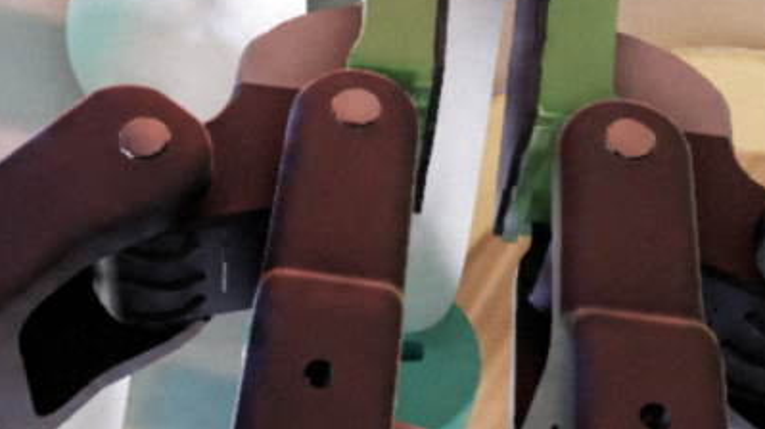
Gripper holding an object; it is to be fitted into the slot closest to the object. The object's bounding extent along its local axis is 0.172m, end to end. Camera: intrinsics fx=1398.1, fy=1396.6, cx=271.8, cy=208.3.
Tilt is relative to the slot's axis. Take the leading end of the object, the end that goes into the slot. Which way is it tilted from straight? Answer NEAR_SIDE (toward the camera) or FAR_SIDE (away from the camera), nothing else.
FAR_SIDE

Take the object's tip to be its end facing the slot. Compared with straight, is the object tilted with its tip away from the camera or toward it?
It's tilted with its tip away from the camera.

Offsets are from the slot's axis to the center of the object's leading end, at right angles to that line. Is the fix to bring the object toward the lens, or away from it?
Toward the lens, 4 mm.

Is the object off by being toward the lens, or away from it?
Away from the lens, 4 mm.

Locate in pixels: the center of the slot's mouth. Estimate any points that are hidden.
(363,347)

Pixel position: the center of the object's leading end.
(398,330)

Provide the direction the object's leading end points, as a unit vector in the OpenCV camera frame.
[-0.05, 0.63, 0.77]

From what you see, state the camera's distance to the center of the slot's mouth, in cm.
22.8 cm

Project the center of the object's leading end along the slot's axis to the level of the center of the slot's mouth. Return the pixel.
(397,334)
